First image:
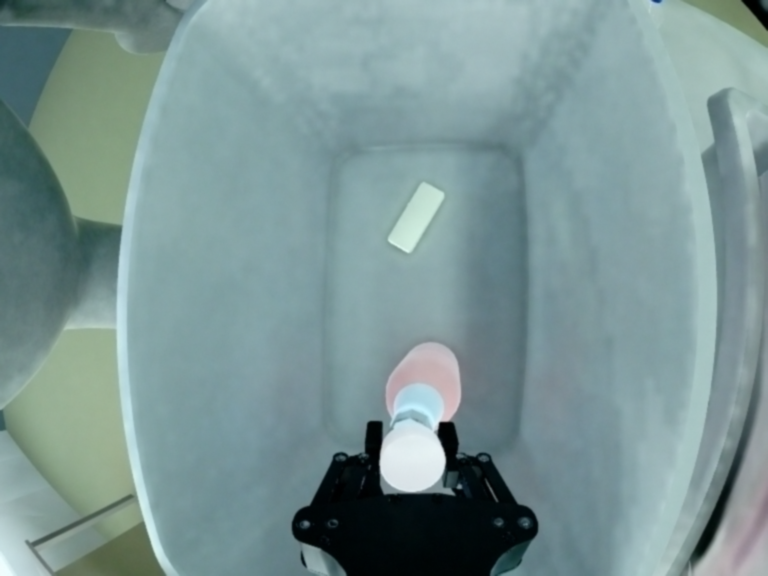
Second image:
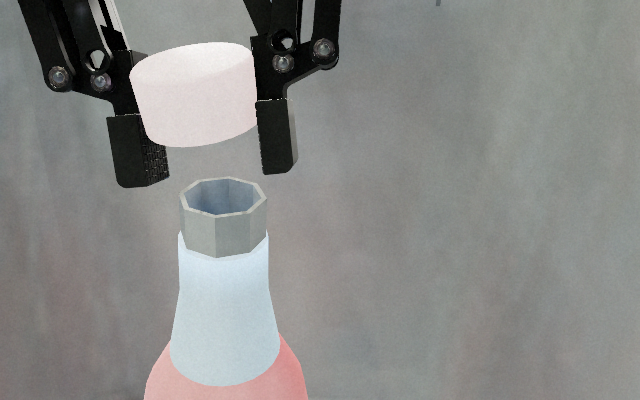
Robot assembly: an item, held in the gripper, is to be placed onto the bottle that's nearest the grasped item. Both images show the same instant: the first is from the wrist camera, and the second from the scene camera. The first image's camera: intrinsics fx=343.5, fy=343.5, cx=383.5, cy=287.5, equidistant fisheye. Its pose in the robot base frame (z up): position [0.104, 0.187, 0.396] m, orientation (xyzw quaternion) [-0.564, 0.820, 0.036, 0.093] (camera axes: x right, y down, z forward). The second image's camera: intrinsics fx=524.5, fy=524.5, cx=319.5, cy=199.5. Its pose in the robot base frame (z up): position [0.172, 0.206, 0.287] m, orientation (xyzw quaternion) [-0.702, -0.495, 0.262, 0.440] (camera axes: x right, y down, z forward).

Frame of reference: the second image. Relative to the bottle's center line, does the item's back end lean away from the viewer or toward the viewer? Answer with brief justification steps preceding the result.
If it were straight, the item would be seen about 70° from end-on
It's seen about 68° from end-on
Its back end leans 70 - 68 = 2° toward the viewer, so its leading end points away from the viewer
Final answer: toward

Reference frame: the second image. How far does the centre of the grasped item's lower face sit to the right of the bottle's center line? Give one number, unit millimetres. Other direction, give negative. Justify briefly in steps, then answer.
Leading end at (205, 120), bottle at (222, 195)
Gap along the axis ≈ 22.2 mm
Pushed straight on, it lands at (208, 196)
Its miss has a component of 14.7 px to the left
Scale that way ≈ 3.64 px/mm
Offset = 14.7 / 3.64 = 4.0 mm
Final answer: -4.0

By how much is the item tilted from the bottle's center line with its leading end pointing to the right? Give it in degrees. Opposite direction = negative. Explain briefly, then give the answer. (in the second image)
Leading end at (205, 120)
10 mm back along its center line: (196, 83)
If it were straight, that would be at (203, 82)
The difference has a component of 7.3 px to the left
At about 4.11 px/mm, that's 7.3 / 4.11 = 1.8 mm
Its back end leans asin(1.8 / 10) = 10° that way, so its leading end points to the right
Final answer: 10

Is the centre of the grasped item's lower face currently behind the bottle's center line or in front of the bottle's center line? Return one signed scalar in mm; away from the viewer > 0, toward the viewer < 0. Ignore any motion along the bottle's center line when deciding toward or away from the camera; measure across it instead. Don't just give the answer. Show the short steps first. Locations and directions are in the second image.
The second image: leading end at (205, 120), bottle at (222, 195)
The first image: leading end at (411, 451), bottle at (408, 436)
Let g be the gap along the axis, d the offset away from the second image's camera, and s the offset to the right in the second image
s ≈ -4.0 mm
In the second image it looks 19.5 mm out along the axis: 0.88 g + 0.47 d + 0.01 s = 19.5
In the first image it looks 7.0 mm out along the axis: 0.39 g + 0.83 d + 0.4 s = 7.0
Solving: g = 22.3 mm, d = -0.1 mm
Final answer: -0.1
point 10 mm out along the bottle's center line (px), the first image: (406, 443)
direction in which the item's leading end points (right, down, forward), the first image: [0.02, 0.11, 0.99]
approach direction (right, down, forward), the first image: [0.19, 0.05, 0.98]
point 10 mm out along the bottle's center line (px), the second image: (222, 163)
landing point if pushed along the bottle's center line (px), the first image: (415, 435)
